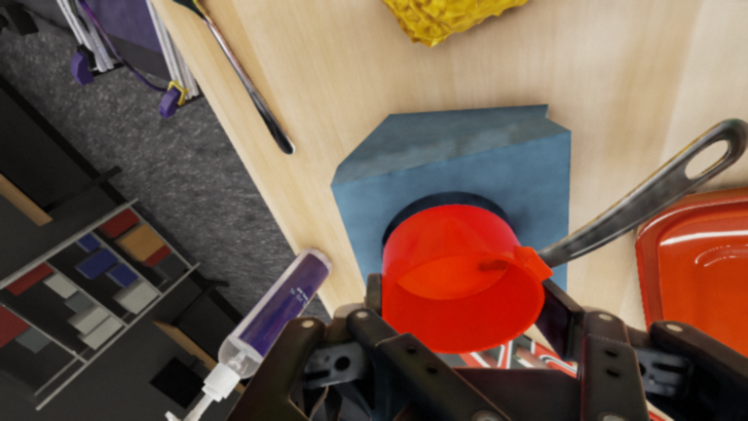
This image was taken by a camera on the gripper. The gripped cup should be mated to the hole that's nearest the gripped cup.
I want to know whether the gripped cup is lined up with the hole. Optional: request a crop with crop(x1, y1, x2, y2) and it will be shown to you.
crop(300, 150, 550, 400)
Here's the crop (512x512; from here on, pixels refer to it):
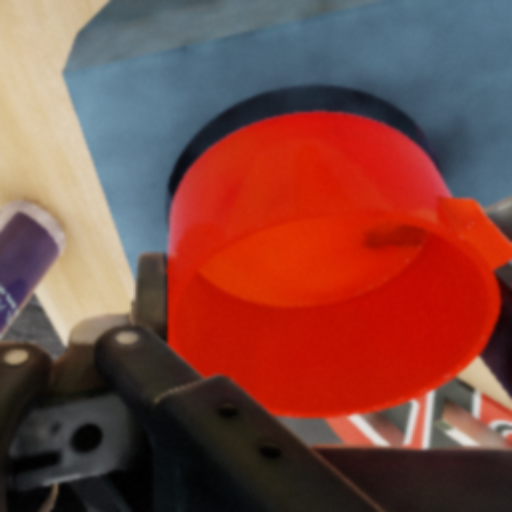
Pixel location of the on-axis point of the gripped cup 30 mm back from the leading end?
[322, 309]
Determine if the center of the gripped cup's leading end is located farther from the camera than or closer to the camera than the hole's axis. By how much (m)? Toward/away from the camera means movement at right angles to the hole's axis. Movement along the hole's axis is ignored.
closer, 0.0010 m
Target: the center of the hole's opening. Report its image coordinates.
[301, 209]
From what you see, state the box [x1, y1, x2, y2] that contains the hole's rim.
[165, 84, 443, 311]
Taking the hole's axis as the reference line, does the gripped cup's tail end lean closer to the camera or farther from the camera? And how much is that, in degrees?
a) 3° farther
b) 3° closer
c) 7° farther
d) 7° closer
c
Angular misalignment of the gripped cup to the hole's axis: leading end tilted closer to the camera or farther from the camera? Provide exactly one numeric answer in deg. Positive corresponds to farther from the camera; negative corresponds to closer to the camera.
-7
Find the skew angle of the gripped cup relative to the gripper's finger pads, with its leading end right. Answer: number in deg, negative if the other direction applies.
0
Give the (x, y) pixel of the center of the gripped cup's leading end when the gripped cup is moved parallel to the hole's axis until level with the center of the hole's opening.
[300, 206]
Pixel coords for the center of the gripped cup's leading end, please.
[302, 217]
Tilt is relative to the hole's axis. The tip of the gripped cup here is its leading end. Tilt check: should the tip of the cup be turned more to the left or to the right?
left
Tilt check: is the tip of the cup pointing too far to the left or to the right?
right
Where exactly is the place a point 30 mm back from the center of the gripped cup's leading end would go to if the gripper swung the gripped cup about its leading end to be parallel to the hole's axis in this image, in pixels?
[325, 297]
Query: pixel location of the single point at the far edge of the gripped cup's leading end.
[326, 300]
